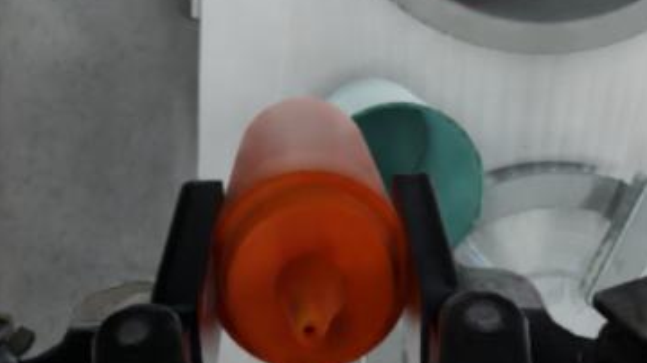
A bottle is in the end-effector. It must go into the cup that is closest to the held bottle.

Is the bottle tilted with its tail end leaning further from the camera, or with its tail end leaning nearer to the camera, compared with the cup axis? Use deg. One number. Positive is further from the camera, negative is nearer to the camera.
-1
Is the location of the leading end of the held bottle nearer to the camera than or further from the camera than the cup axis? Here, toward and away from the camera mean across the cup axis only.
Nearer
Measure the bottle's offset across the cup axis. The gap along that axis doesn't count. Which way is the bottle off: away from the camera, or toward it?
toward
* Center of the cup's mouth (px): [398, 189]
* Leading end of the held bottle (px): [302, 160]
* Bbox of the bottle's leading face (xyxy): [238, 96, 366, 222]
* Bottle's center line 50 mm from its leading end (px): [306, 215]
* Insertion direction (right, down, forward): [-0.07, -0.16, 0.98]
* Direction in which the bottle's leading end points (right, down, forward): [-0.06, -0.14, 0.99]
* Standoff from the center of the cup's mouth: 1.9 mm
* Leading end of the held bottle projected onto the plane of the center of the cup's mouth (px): [302, 158]
